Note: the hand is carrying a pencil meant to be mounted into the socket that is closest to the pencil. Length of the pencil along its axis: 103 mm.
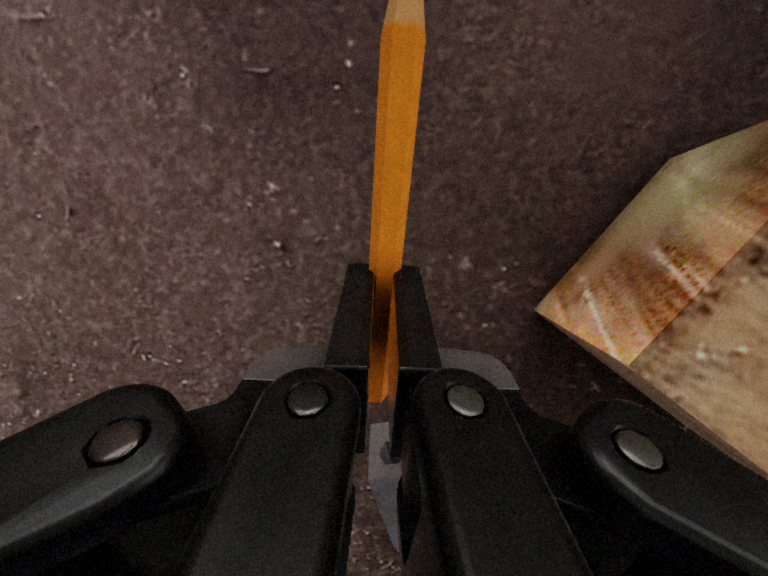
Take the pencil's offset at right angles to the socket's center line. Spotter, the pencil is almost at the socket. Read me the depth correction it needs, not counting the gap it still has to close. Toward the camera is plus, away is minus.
-2.5 mm
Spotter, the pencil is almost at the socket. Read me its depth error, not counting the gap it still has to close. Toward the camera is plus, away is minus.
+2.5 mm
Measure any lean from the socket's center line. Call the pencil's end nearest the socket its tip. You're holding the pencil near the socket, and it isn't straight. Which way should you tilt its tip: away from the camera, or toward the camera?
toward
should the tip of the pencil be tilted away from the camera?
no
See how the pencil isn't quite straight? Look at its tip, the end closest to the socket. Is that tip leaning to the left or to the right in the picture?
Left
